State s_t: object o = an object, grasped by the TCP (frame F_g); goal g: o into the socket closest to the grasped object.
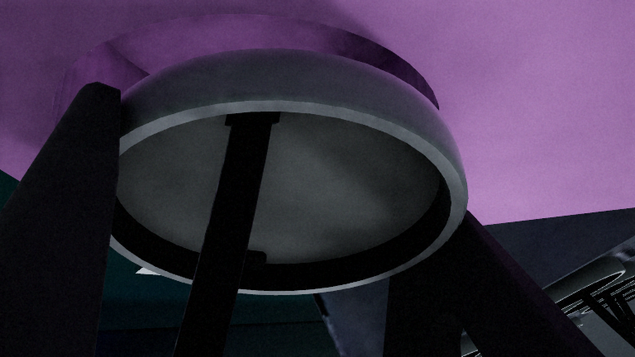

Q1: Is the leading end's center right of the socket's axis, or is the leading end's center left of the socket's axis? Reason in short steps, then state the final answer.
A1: Leading end at [278, 165], socket at [252, 141]
Gap along the axis ≈ 5.6 mm
Pushed straight in, it lands at [278, 130]
Its miss has a component of 25.6 px right
Scale that way ≈ 7.03 px/mm
Offset = 25.6 / 7.03 = 3.6 mm
Answer: right

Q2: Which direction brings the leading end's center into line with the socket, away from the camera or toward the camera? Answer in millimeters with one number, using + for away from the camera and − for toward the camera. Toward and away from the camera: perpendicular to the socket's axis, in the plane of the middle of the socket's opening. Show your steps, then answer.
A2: Leading end at [278, 165], socket at [252, 141]
Gap along the axis ≈ 5.6 mm
Pushed straight in, it lands at [278, 130]
Its miss has a component of 11.8 px toward the camera
Scale that way ≈ 3.53 px/mm
Offset = 11.8 / 3.53 = 3.3 mm
Answer: 3.3

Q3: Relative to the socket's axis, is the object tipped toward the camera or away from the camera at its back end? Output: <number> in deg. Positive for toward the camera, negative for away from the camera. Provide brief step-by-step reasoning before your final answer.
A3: Leading end at [278, 165]
20 mm back along its center line: [275, 304]
If it were straight, that would be at [278, 311]
The difference has a component of 5.4 px toward the camera
At about 2.05 px/mm, that's 5.4 / 2.05 = 2.6 mm
Its back end leans asin(2.6 / 20) = 7° that way, so its leading end points away from the camera
Answer: 7

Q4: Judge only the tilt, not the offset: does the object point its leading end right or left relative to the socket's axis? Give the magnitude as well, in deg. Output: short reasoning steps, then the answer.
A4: Leading end at [278, 165]
20 mm back along its center line: [275, 304]
If it were straight, that would be at [278, 311]
The difference has a component of 3.6 px left
At about 8.38 px/mm, that's 3.6 / 8.38 = 0.4 mm
Its back end leans asin(0.4 / 20) = 1° that way, so its leading end points right
Answer: right, 1 degree

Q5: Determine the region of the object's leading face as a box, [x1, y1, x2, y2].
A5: [102, 39, 447, 243]

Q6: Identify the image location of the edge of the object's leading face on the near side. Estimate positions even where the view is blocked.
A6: [284, 39]

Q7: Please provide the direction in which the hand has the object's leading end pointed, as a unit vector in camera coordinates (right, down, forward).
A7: [-0.02, -0.83, 0.56]

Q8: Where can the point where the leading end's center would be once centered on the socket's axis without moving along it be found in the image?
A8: [251, 176]
